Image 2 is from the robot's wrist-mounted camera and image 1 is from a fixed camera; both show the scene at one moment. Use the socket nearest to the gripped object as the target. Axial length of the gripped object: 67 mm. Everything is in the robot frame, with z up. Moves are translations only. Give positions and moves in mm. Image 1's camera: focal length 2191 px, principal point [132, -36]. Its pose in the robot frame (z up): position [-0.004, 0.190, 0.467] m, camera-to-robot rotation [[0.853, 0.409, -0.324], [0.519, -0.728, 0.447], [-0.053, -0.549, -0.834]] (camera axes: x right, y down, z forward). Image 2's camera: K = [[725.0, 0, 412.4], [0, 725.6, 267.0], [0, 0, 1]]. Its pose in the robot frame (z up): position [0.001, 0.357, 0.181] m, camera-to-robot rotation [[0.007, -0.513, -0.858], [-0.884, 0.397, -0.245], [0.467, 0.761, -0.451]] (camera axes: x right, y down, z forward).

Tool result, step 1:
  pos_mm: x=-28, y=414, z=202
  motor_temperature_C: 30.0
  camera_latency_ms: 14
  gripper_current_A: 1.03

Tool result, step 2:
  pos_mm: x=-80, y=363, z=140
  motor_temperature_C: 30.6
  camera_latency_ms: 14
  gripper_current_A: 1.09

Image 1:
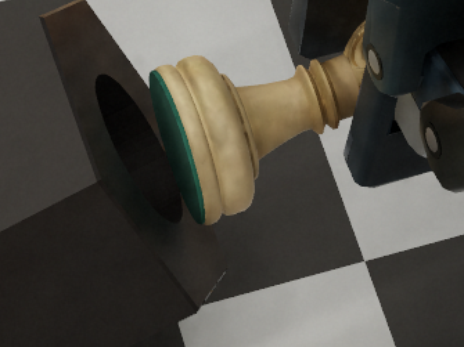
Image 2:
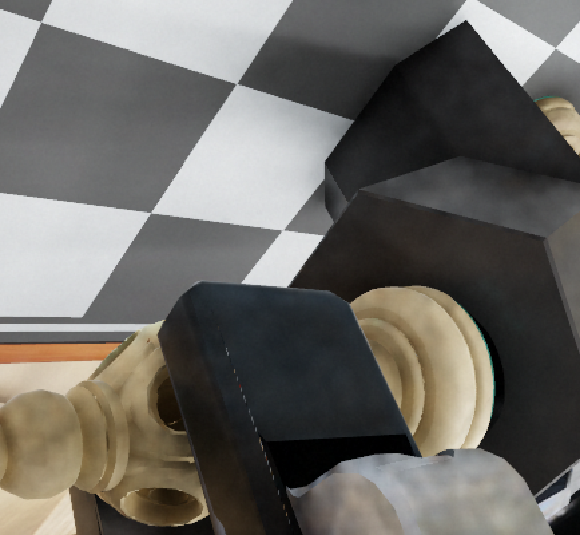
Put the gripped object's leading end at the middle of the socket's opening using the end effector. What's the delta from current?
x=-6, y=-1, z=-3
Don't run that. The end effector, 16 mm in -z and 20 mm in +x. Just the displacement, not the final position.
x=20, y=0, z=-16
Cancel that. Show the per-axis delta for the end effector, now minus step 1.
x=-52, y=-51, z=-62
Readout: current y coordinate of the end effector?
363 mm
